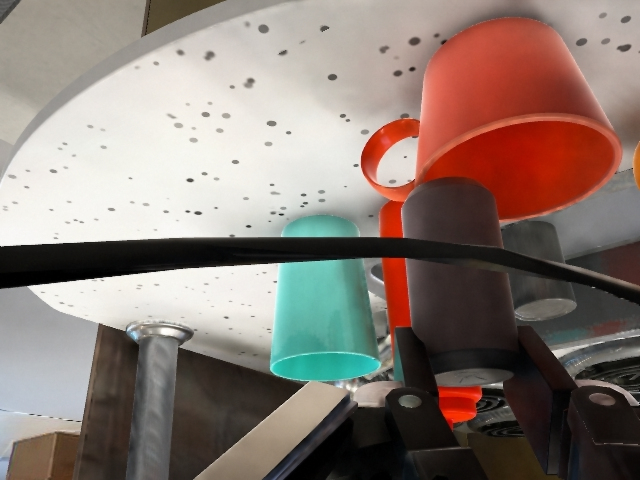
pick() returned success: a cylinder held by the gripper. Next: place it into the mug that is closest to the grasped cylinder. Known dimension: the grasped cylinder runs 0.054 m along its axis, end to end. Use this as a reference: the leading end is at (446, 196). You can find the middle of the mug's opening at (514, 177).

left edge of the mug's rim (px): (423, 194)
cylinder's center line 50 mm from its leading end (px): (467, 362)
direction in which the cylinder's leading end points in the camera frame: [-0.02, -0.90, 0.43]
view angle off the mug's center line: 59.6°
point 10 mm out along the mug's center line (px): (520, 206)
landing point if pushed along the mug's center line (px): (445, 188)
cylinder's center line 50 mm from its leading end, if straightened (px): (470, 360)
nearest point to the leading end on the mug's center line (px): (516, 185)
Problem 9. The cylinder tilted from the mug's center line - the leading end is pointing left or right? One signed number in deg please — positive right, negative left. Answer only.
+0.9
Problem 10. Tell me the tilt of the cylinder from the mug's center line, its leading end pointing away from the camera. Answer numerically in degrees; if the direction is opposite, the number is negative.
-1.4
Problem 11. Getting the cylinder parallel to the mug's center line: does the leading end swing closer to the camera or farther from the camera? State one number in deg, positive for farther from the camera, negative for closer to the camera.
+1.4
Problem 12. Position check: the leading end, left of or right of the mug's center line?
left
